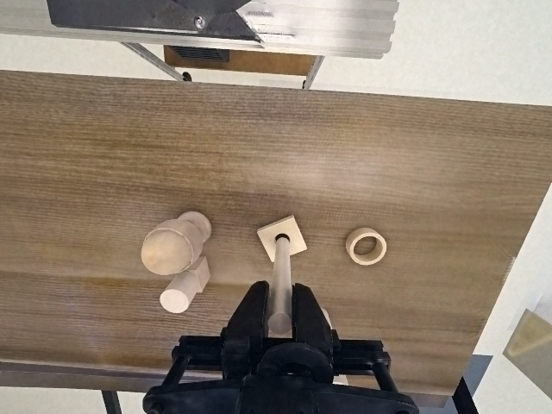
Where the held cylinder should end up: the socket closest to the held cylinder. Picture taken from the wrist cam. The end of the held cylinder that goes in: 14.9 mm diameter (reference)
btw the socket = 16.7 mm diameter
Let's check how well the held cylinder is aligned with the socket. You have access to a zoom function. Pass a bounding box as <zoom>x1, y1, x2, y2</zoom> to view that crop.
<zoom>220, 210, 320, 310</zoom>
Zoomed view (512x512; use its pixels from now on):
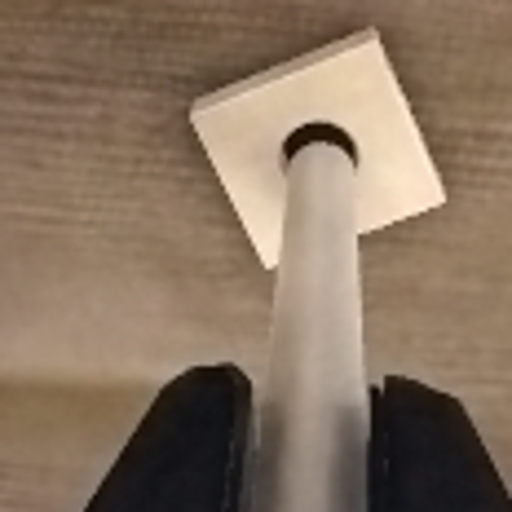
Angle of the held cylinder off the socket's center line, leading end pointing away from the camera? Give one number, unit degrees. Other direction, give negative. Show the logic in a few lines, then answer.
If it were straight, the held cylinder would be seen about 27° from end-on
It's seen about 22° from end-on
Its tail end leans 27 - 22 = 5° toward the camera, so its leading end points away from the camera
Answer: 5
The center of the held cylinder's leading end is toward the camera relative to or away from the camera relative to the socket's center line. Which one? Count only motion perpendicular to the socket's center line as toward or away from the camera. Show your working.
Leading end at [321, 173], socket at [318, 157]
Gap along the axis ≈ 0.8 mm
Pushed straight in, it lands at [321, 171]
Its miss has a component of 14.1 px away from the camera
Scale that way ≈ 4.02 px/mm
Offset = 14.1 / 4.02 = 3.5 mm
Answer: away
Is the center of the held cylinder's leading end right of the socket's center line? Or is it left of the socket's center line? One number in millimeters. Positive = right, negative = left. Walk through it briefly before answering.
Leading end at [321, 173], socket at [318, 157]
Gap along the axis ≈ 0.8 mm
Pushed straight in, it lands at [321, 171]
Its miss has a component of 2.1 px right
Scale that way ≈ 4.42 px/mm
Offset = 2.1 / 4.42 = 0.5 mm
Answer: 0.5
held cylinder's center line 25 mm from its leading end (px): [321, 221]
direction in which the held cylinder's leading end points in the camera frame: [0.03, -0.21, 0.98]
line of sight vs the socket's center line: 26°
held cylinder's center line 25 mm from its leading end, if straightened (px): [322, 230]
